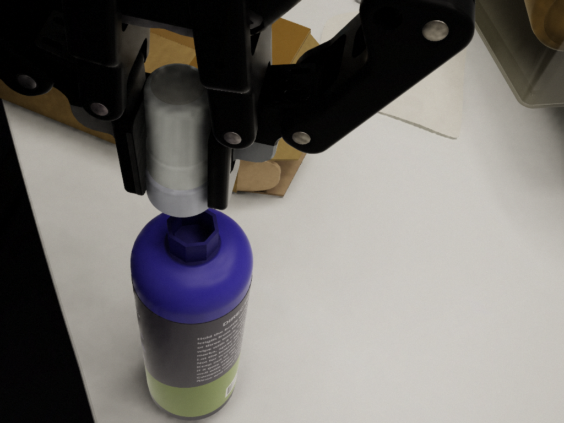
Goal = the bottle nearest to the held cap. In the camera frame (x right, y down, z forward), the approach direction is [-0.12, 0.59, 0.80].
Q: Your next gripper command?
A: Tilt the held cap's back end 5° away from the viewer, pivoting on its lower end. Move the held cap 0.34 cm to the right and 0.15 cm toward the viewer. Then slide it straight on.
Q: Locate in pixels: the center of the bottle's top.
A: (192, 225)
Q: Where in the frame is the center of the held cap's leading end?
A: (183, 187)
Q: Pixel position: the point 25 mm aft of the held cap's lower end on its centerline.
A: (180, 143)
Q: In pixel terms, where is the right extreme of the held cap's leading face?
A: (219, 187)
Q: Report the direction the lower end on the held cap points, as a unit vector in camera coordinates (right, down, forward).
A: [-0.11, 0.53, 0.84]
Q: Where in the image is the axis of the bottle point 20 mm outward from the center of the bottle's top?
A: (192, 192)
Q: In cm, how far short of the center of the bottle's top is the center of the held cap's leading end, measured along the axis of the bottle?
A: 2.06 cm
